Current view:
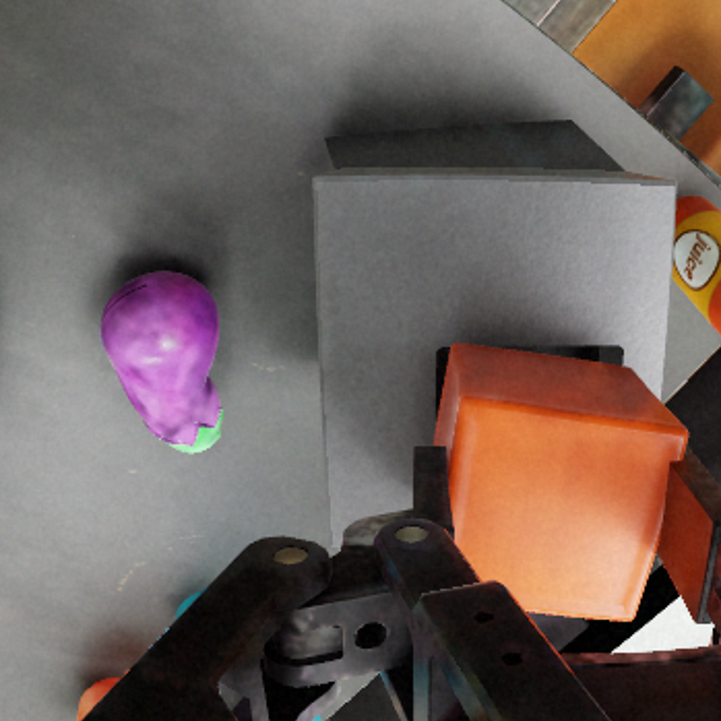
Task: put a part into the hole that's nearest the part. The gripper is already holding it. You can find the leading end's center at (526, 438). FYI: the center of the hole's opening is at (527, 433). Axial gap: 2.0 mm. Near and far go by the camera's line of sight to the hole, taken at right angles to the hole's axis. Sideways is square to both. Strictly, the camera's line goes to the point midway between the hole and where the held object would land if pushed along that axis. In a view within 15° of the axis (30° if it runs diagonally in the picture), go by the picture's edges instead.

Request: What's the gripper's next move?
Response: Twist the part 8.7° counterclockwise, as seen from its tail end. Shift the part 0.7 mm right. Then slide it straight in.
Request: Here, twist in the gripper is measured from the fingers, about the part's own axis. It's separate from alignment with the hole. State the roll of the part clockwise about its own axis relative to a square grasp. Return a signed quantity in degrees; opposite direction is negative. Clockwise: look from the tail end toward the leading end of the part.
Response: 8.6
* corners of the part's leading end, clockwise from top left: (450, 338), (633, 366), (593, 526), (422, 506)
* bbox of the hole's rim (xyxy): [435, 345, 624, 516]
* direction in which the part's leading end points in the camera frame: [-0.01, -0.35, 0.94]
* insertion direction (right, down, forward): [-0.01, -0.33, 0.94]
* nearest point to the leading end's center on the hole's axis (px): (528, 436)
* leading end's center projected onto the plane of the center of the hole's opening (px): (525, 435)
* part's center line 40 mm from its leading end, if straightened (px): (550, 507)
